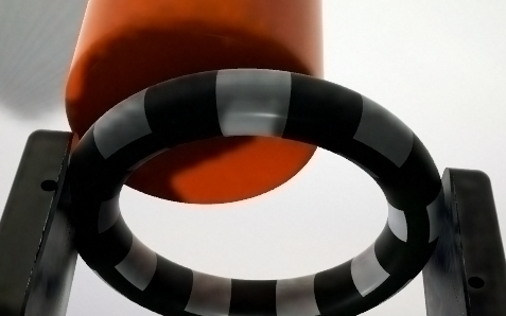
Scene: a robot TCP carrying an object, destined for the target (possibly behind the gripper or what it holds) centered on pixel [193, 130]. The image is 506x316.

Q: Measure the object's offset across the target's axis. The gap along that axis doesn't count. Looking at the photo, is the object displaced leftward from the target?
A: No
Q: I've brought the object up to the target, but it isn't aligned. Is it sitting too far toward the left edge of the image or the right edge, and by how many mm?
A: The right edge, 10.4 mm
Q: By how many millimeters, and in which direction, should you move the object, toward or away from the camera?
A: 11.0 mm toward the camera
